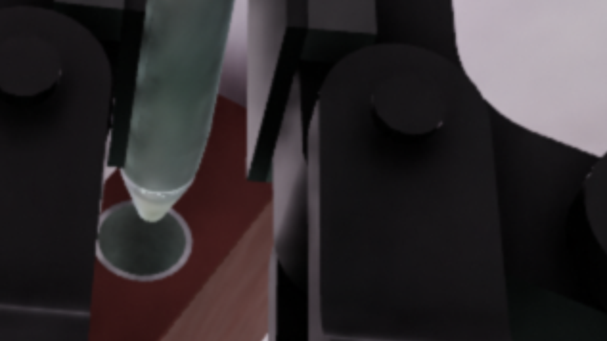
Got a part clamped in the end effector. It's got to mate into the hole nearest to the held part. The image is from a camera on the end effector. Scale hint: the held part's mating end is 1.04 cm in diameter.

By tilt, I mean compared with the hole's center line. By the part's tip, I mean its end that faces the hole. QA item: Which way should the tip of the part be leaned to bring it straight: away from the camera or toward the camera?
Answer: The tip should be leaned 4° toward the camera.

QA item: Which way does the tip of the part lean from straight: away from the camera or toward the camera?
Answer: The tip leans 4° away from the camera.

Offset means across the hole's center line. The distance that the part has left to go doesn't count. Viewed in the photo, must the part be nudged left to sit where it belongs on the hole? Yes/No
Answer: Yes

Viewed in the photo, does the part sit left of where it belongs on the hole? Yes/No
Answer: No

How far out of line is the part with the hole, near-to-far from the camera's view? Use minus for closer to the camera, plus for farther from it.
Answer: -3 mm
